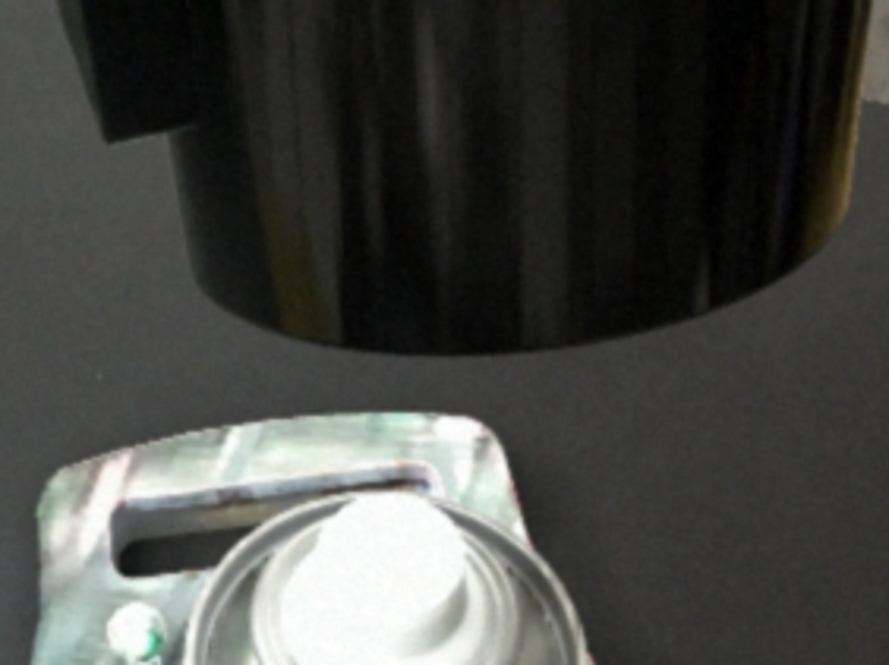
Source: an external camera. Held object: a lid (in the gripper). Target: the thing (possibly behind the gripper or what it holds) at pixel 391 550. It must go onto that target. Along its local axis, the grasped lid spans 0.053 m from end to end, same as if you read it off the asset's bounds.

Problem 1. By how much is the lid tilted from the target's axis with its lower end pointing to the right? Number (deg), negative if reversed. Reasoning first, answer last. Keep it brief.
Lower end at (498, 205)
10 mm back along its center line: (494, 83)
If it were straight, that would be at (512, 104)
The difference has a component of 19.8 px to the left
At about 13.09 px/mm, that's 19.8 / 13.09 = 1.5 mm
Its top leans asin(1.5 / 10) = 9° that way, so its lower end points to the right
Answer: 9
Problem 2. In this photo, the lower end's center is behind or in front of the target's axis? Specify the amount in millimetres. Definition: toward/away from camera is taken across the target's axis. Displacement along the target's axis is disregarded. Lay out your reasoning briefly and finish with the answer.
Lower end at (498, 205), target at (391, 550)
Gap along the axis ≈ 44.6 mm
Pushed straight on, it lands at (453, 512)
Its miss has a component of 43.5 px away from the viewer
Scale that way ≈ 7.44 px/mm
Offset = 43.5 / 7.44 = 5.8 mm
Answer: Behind, 5.8 mm
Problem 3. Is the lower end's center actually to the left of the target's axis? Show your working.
Lower end at (498, 205), target at (391, 550)
Gap along the axis ≈ 44.6 mm
Pushed straight on, it lands at (453, 512)
Its miss has a component of 57.8 px to the right
Scale that way ≈ 9.1 px/mm
Offset = 57.8 / 9.1 = 6.4 mm
Answer: No
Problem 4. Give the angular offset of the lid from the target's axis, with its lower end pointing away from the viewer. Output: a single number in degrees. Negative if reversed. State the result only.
-20
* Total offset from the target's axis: 8.6 mm
